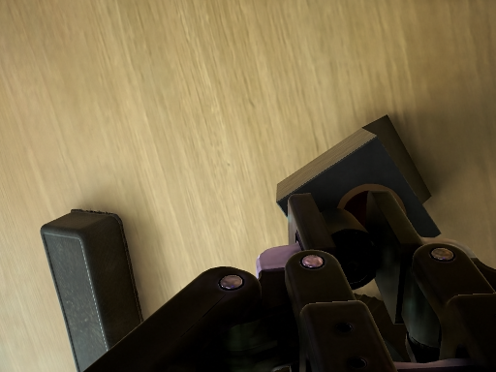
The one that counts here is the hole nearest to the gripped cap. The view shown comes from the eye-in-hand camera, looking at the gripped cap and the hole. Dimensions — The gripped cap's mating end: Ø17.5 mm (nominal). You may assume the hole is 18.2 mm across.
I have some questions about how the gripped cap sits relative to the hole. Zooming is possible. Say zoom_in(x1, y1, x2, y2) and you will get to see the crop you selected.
zoom_in(240, 110, 440, 310)
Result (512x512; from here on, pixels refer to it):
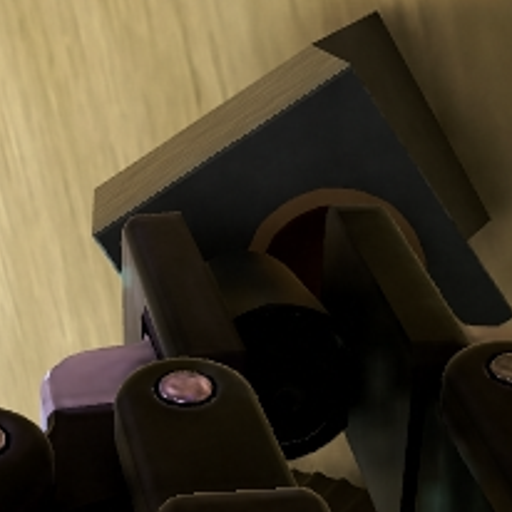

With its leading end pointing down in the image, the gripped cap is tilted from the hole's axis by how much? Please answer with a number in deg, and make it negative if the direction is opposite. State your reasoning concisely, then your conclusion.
Leading end at [240, 309]
20 mm back along its center line: [273, 374]
If it were straight, that would be at [256, 354]
The difference has a component of 20.6 px down in the image
At about 8.85 px/mm, that's 20.6 / 8.85 = 2.3 mm
Its rear end leans asin(2.3 / 20) = 7° that way, so its leading end points up in the image
Final answer: -7

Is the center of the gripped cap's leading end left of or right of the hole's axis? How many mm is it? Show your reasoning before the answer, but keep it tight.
Leading end at [240, 309], hole at [334, 277]
Gap along the axis ≈ 3.5 mm
Pushed straight in, it lands at [237, 302]
Its miss has a component of 95.8 px left
Scale that way ≈ 8.11 px/mm
Offset = 95.8 / 8.11 = 11.8 mm
Final answer: 11.8 mm left

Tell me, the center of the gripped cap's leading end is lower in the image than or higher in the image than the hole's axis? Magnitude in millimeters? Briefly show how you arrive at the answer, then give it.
Leading end at [240, 309], hole at [334, 277]
Gap along the axis ≈ 3.5 mm
Pushed straight in, it lands at [237, 302]
Its miss has a component of 26.6 px down in the image
Scale that way ≈ 7.85 px/mm
Offset = 26.6 / 7.85 = 3.4 mm
Final answer: 3.4 mm lower

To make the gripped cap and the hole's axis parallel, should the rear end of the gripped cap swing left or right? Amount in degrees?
6° left

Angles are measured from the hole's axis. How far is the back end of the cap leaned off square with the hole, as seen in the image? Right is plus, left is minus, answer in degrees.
6°

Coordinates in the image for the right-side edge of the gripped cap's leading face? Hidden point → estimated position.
[303, 308]

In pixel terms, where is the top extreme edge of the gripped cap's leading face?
[243, 248]

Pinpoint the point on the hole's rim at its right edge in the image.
[408, 278]

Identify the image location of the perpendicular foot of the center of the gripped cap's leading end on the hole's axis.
[338, 283]

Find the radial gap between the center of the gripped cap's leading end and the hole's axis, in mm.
12.3
